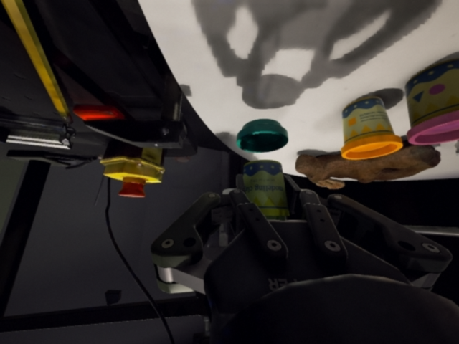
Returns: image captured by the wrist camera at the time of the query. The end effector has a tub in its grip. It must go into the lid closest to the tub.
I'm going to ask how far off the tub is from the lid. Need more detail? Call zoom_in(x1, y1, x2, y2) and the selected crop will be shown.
zoom_in(200, 100, 320, 220)
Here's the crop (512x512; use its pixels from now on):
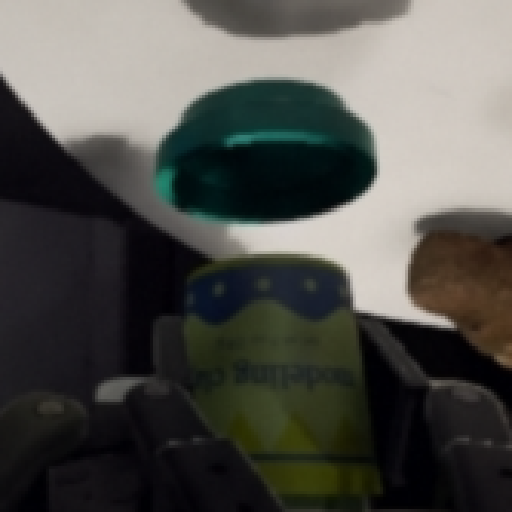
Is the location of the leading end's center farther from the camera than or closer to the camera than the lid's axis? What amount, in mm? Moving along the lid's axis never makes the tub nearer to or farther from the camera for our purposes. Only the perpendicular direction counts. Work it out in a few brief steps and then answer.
Leading end at x=265, y=277, lid at x=263, y=185
Gap along the axis ≈ 20.7 mm
Pushed straight in, it lands at x=263, y=195
Its miss has a component of 10.1 px farther from the camera
Scale that way ≈ 1.7 px/mm
Offset = 10.1 / 1.7 = 5.9 mm
Final answer: Farther, 5.9 mm
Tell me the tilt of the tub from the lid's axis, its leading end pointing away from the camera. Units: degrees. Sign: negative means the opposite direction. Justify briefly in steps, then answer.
If it were straight, the tub would be seen about 73° from end-on
It's seen about 73° from end-on
Its tail end leans 73 - 73 = 0°
Final answer: 0
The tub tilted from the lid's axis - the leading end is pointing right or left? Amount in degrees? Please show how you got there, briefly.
Leading end at x=265, y=277
30 mm back along its center line: x=270, y=405
If it were straight, that would be at x=269, y=405
The difference has a component of 1.4 px right
At about 4.54 px/mm, that's 1.4 / 4.54 = 0.3 mm
Its tail end leans asin(0.3 / 30) = 1° that way, so its leading end points left
Final answer: Left, 1°
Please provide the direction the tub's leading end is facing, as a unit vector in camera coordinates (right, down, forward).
[0.01, -0.97, 0.25]
